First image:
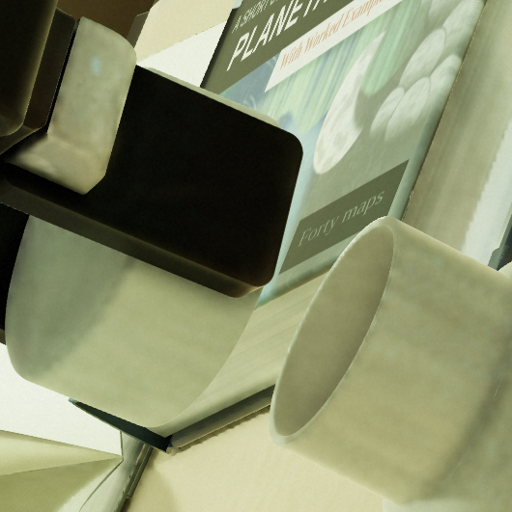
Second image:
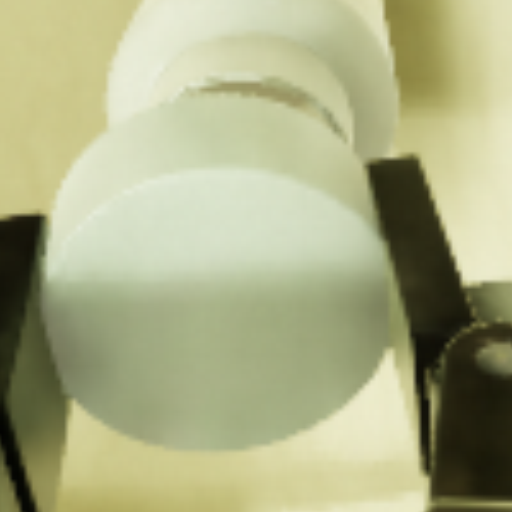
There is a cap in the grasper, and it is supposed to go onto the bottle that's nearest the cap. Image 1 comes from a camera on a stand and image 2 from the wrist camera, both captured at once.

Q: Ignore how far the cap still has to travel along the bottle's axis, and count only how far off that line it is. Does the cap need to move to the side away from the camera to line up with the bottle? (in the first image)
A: No
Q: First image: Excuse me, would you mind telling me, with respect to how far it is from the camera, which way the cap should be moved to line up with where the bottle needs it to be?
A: Nearer the camera
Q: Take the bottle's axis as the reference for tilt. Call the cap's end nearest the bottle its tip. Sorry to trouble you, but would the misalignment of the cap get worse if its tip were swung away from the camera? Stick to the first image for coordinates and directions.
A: Yes
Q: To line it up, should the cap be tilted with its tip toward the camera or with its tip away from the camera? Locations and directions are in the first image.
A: Tilt it 8° with its tip toward the camera.
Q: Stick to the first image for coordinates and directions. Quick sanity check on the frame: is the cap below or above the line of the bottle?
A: Below
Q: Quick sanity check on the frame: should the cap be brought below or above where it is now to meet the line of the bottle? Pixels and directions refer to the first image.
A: Above
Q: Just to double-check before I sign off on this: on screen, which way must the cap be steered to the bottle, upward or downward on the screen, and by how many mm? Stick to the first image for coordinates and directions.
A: Upward, 1 mm
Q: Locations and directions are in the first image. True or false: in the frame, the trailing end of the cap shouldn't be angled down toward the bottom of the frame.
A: True
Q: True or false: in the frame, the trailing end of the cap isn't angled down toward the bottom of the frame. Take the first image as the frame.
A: False
